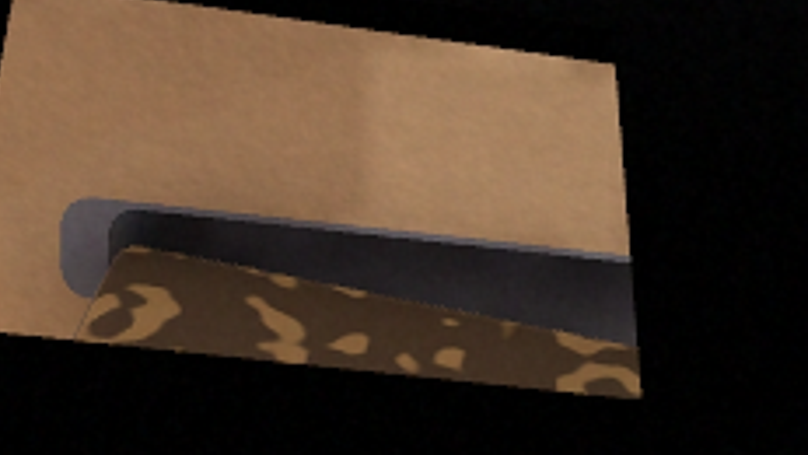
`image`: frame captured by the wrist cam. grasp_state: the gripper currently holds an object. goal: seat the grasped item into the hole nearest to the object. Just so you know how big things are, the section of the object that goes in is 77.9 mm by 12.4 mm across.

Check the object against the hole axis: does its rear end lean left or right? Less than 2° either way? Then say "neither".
Left
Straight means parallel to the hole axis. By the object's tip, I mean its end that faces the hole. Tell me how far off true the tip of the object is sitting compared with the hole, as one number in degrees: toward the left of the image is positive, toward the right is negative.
-9°
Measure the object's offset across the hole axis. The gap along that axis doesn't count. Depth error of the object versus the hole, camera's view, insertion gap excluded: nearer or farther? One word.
farther
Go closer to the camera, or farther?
Closer.
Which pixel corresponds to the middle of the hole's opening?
(411, 283)
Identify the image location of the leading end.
(412, 328)
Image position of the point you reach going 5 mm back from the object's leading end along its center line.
(406, 351)
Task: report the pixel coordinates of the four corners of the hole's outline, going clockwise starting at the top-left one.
(108, 205), (717, 271), (689, 355), (107, 295)
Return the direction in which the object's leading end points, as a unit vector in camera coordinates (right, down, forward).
[0.15, -0.65, 0.75]
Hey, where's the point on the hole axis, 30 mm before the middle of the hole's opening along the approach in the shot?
(417, 430)
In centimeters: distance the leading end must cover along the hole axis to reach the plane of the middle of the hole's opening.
0.7 cm
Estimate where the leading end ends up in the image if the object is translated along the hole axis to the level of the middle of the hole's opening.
(411, 295)
